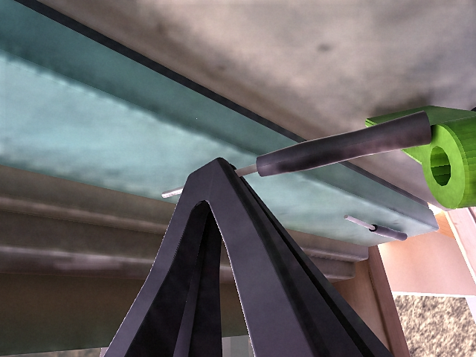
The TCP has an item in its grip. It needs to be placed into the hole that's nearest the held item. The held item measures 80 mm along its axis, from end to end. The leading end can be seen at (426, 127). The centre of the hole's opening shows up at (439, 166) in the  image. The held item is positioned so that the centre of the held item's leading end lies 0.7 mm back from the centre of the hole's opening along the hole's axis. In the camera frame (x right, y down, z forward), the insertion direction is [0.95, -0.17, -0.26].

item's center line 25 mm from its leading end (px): (310, 151)
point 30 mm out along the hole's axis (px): (297, 189)
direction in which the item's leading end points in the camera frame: [0.89, -0.16, -0.43]
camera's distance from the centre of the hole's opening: 7.1 cm
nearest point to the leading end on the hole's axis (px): (435, 167)
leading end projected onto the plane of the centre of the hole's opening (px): (429, 126)
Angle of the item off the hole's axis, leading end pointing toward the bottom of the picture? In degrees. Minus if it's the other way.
0
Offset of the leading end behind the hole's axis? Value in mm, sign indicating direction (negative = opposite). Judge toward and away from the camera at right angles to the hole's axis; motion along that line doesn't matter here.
1.1
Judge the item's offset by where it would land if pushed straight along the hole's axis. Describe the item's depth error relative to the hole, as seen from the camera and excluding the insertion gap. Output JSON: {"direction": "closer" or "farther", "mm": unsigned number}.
{"direction": "farther", "mm": 1.1}
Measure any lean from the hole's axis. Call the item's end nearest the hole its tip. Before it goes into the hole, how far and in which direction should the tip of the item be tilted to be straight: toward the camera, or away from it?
10° away from the camera
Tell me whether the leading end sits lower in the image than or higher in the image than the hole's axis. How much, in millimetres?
higher, 8.8 mm
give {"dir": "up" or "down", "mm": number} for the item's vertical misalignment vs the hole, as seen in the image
{"dir": "up", "mm": 8.8}
